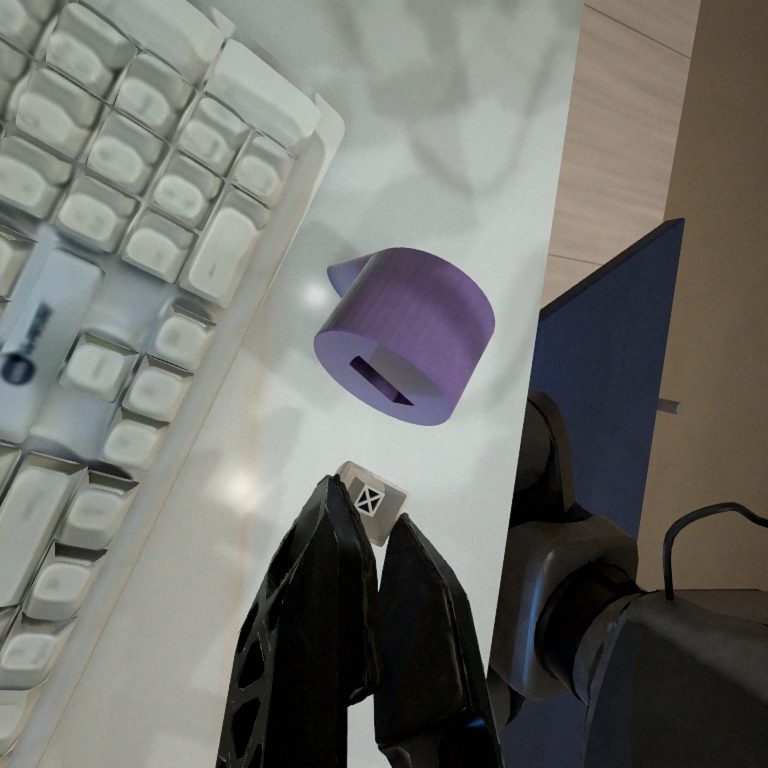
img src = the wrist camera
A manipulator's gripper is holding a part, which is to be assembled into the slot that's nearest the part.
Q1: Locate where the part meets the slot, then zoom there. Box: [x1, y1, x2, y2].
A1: [280, 270, 520, 510]
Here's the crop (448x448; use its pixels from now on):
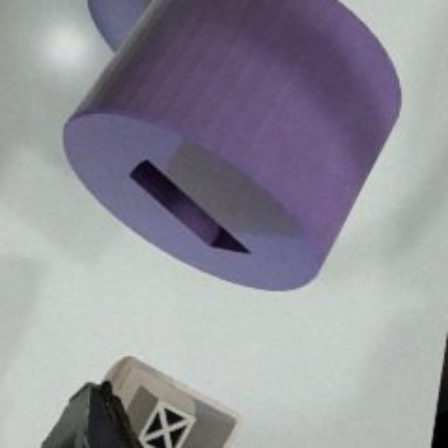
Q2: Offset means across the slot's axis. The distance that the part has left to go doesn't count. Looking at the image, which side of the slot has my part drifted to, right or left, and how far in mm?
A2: Right, 12.6 mm
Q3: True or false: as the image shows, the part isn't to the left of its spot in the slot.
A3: True
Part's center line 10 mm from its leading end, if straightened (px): (146, 437)
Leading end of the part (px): (178, 380)
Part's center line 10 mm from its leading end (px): (146, 437)
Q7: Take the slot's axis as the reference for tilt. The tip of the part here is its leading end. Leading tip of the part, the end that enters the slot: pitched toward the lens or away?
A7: Toward the lens
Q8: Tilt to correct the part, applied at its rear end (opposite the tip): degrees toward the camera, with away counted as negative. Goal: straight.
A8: 14°
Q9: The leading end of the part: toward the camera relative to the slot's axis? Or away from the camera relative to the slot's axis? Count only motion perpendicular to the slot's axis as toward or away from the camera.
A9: Away
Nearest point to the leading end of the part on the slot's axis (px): (111, 331)
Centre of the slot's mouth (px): (185, 210)
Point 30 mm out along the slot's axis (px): (88, 370)
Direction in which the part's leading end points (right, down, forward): [0.48, -0.86, 0.14]
